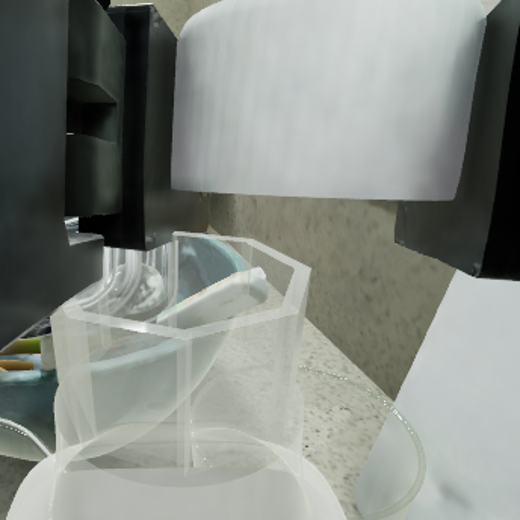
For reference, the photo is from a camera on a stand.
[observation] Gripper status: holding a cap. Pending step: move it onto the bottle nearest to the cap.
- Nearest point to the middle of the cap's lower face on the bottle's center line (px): (177, 230)
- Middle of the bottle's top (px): (177, 271)
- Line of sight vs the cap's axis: 88.7°
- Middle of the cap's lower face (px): (300, 192)
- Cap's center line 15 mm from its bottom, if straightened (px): (317, 45)
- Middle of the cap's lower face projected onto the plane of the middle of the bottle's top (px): (296, 226)

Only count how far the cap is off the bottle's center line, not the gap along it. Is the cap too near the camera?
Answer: No
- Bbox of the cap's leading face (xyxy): [170, 187, 455, 200]
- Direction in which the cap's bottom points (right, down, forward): [-0.03, 0.97, 0.25]

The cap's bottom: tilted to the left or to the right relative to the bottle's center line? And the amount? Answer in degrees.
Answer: Left, 1.0°

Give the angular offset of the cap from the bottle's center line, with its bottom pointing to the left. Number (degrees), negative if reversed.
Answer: 1.0

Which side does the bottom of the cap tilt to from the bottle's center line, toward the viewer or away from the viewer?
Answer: Toward
